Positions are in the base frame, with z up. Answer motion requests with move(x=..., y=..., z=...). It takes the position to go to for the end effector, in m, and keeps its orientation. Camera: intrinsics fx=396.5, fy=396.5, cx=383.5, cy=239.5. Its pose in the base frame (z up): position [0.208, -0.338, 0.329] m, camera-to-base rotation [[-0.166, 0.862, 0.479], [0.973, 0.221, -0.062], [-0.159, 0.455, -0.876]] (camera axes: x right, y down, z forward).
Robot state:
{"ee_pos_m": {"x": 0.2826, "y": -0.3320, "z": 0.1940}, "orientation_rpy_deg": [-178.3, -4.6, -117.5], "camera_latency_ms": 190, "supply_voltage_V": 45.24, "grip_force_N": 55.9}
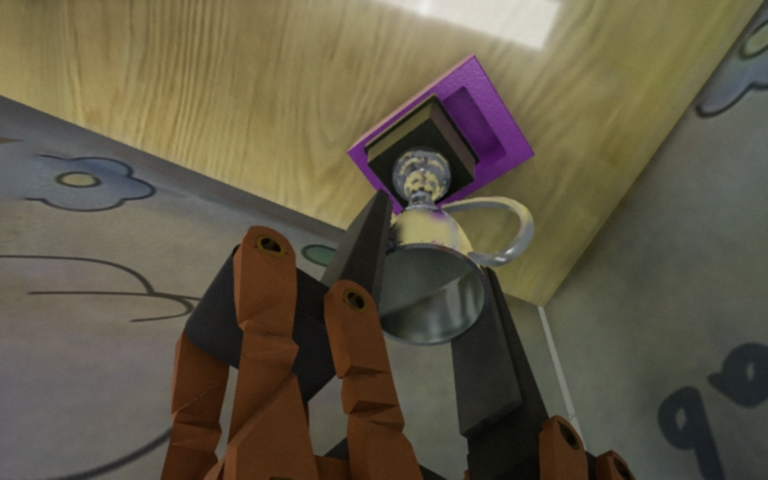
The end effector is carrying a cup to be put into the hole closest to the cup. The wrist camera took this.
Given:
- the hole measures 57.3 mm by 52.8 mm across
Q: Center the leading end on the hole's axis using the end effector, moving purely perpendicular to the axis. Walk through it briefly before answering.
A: Now at {"x": 0.2826, "y": -0.3320, "z": 0.1940}
Move by {"x": 0.0007, "y": 0.0162, "z": 0.0000}
x: 0.2826 + 0.0007 = 0.2833
y: -0.3320 + 0.0162 = -0.3158
z: 0.1940 + 0.0000 = 0.1940
=> move(x=0.2833, y=-0.3158, z=0.1940)
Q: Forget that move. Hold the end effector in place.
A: move(x=0.2826, y=-0.3320, z=0.1940)
